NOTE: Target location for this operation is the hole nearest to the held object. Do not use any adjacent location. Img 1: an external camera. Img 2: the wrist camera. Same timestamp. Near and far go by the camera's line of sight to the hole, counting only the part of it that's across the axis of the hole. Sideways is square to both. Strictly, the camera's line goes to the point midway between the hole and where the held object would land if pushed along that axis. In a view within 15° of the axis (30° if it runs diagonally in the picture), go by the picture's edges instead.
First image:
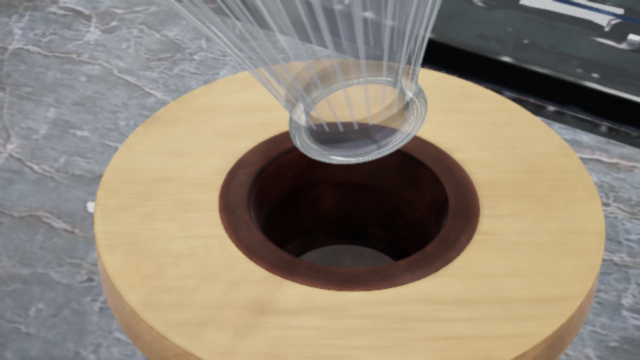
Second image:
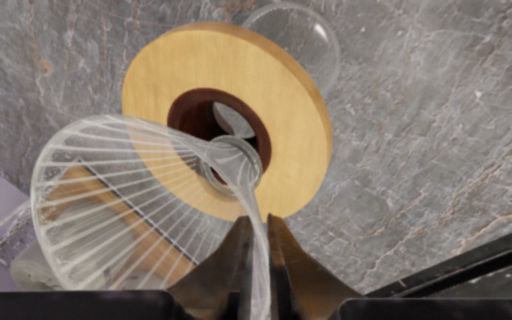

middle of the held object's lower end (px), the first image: (358, 119)
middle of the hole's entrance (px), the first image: (349, 199)
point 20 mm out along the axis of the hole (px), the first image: (351, 132)
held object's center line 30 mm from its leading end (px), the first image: (332, 17)
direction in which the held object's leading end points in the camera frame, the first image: [0.21, 0.73, 0.65]
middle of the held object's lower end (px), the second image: (232, 165)
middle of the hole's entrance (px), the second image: (217, 140)
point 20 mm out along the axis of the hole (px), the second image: (200, 161)
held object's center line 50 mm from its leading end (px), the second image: (182, 211)
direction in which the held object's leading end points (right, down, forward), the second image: [0.35, -0.36, 0.86]
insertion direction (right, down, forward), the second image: [0.35, -0.56, 0.75]
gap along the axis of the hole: 12.9 mm
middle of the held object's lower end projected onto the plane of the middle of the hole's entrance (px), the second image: (241, 151)
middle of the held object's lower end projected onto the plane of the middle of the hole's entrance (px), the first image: (356, 161)

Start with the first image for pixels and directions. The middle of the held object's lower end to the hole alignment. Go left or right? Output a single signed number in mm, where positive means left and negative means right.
1.5

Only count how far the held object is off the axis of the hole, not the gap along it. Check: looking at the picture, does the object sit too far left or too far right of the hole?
Too far right

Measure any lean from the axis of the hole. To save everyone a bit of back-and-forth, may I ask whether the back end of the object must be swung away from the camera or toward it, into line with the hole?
Away

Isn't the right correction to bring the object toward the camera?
Yes

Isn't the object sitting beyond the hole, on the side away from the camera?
Yes

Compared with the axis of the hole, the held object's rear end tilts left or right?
left

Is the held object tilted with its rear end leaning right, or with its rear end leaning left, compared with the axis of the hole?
left
